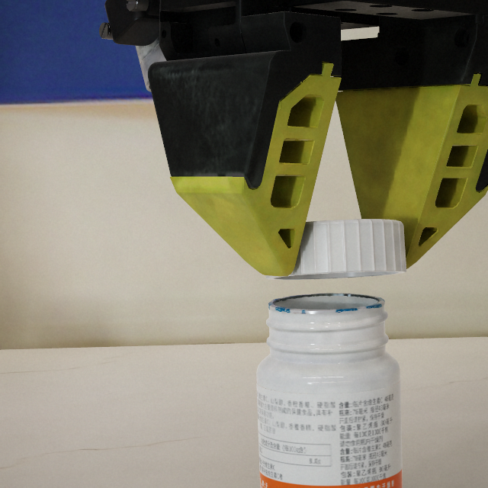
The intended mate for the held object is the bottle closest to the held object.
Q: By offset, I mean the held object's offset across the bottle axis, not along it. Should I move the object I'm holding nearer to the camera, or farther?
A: I should move it farther.
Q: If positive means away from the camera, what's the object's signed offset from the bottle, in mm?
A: -5 mm
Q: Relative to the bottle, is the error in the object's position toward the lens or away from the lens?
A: Toward the lens
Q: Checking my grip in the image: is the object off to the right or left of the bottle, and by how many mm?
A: Right, 3 mm
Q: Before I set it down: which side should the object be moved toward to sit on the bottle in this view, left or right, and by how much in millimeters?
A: Left, 3 millimeters
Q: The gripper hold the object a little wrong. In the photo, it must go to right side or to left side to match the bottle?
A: Left side
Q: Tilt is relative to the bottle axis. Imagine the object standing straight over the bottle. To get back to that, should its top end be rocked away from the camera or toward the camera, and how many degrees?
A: Toward the camera, 10 degrees.
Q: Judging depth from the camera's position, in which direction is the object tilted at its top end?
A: Away from the camera's position
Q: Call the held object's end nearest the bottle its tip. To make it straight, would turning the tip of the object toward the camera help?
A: No
